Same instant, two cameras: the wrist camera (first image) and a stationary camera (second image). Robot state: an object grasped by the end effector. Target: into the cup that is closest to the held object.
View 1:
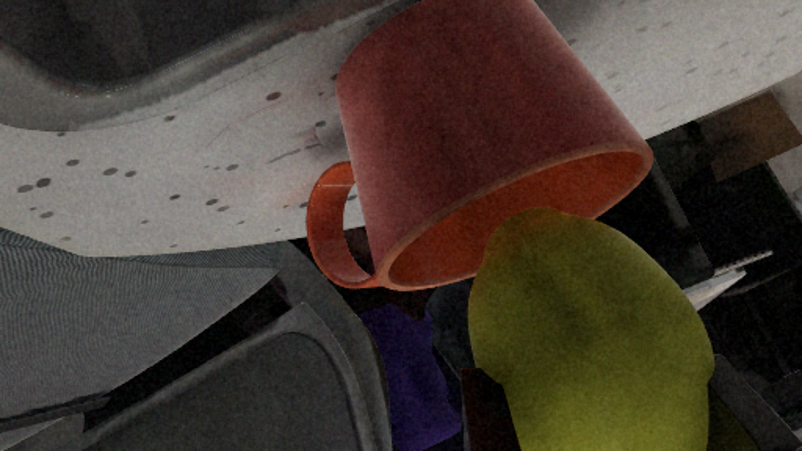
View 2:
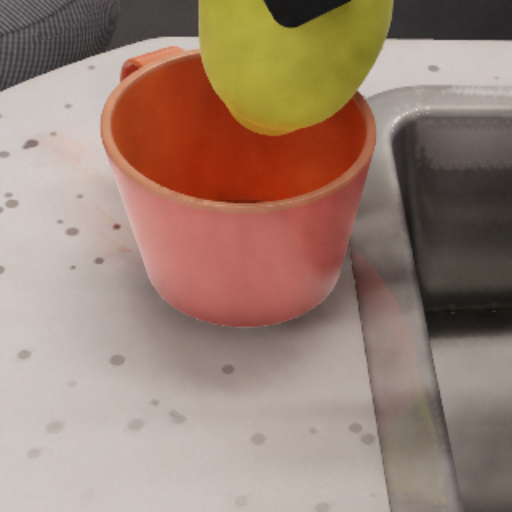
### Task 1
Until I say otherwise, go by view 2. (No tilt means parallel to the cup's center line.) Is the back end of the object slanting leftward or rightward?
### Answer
It slants rightward.

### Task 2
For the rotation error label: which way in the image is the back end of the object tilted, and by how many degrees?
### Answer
Right, 12°

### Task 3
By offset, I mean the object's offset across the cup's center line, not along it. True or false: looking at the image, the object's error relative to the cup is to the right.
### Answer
True

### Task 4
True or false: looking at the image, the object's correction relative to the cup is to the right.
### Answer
False
